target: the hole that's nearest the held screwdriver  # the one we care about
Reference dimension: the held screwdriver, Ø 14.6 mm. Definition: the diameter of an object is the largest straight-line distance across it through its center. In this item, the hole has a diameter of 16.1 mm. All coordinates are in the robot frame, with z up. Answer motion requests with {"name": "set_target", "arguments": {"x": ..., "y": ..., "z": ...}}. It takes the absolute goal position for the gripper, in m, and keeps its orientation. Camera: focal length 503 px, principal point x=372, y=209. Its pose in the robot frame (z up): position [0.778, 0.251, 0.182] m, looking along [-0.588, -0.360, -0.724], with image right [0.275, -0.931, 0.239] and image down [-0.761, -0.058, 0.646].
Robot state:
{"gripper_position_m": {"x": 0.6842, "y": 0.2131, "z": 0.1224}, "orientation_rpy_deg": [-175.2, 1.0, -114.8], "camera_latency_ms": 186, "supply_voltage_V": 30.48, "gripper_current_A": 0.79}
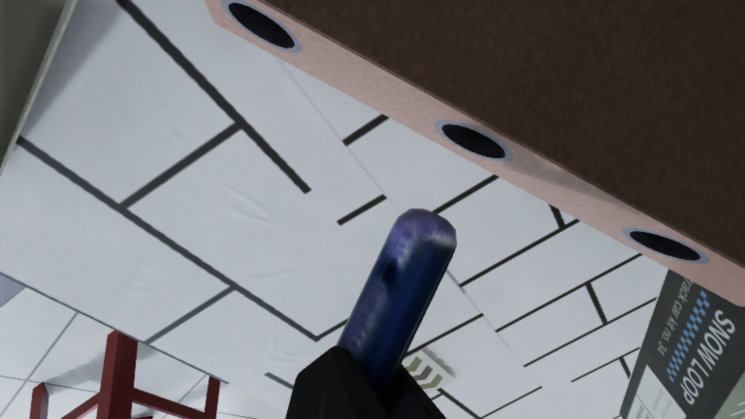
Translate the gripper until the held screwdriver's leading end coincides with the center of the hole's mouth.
{"name": "set_target", "arguments": {"x": 0.6953, "y": 0.2023, "z": 0.1085}}
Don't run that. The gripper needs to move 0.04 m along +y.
{"name": "set_target", "arguments": {"x": 0.6842, "y": 0.2531, "z": 0.1224}}
